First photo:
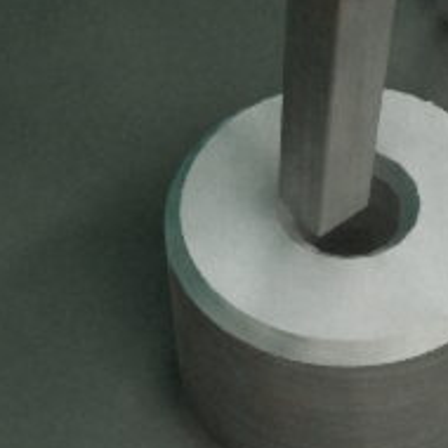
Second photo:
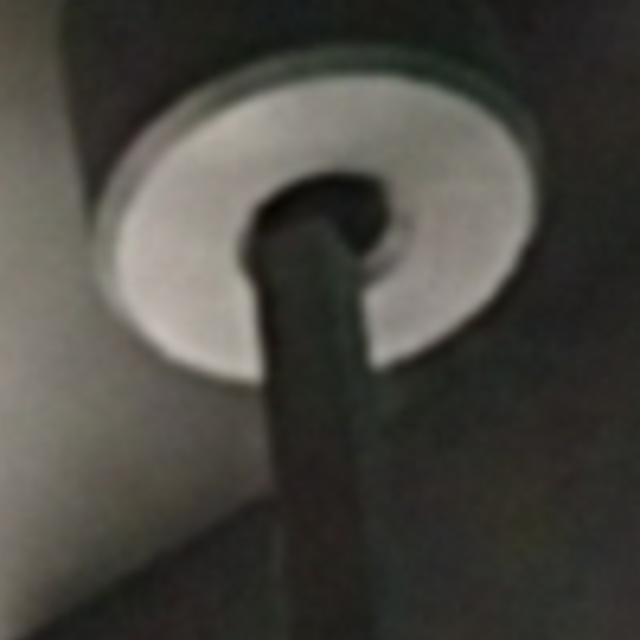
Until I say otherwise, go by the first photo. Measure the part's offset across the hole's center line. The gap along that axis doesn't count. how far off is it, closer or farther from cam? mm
closer, 3.8 mm

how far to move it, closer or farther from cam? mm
farther, 3.8 mm

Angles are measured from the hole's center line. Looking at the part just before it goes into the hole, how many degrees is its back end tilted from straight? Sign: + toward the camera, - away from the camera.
+6°

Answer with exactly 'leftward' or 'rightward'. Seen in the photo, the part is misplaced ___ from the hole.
leftward

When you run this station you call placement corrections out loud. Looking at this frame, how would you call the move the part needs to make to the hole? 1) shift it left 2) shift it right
2

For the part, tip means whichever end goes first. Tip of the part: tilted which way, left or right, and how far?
2° to the left

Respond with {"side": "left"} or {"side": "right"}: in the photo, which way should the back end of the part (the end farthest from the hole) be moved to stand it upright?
{"side": "left"}

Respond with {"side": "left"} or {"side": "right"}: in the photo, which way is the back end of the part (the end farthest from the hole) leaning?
{"side": "right"}
